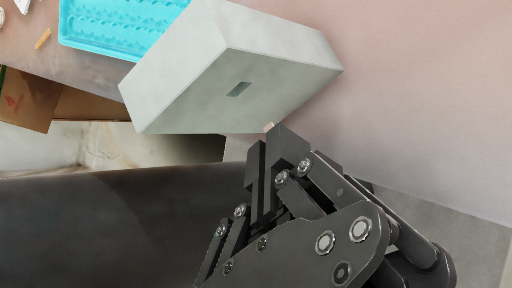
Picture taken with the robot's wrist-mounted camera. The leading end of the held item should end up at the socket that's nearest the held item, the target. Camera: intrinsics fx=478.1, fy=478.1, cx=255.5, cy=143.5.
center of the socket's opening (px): [238, 89]
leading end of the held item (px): [267, 125]
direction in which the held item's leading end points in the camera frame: [-0.55, -0.82, 0.16]

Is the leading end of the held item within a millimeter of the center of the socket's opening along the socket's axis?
no
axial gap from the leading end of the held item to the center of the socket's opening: 0.015 m
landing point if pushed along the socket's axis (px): [250, 91]

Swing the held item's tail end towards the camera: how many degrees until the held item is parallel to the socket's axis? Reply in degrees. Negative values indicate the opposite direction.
8

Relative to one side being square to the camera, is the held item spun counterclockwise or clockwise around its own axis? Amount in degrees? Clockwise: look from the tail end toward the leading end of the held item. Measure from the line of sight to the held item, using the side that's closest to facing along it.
Hard to tell from this view: somewhere between 3 deg counterclockwise and 45 deg counterclockwise. A closer look or another angle would help.

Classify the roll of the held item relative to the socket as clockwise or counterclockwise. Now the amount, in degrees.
Can't tell exactly from this view: probably between 42 deg clockwise and 1 deg clockwise. I'd look again from closer, or from another side.

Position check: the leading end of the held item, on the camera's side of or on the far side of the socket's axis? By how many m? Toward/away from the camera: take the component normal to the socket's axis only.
0.006 m to the far side

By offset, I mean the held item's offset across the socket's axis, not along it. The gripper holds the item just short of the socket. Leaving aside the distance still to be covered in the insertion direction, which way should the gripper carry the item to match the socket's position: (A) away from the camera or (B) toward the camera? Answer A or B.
B
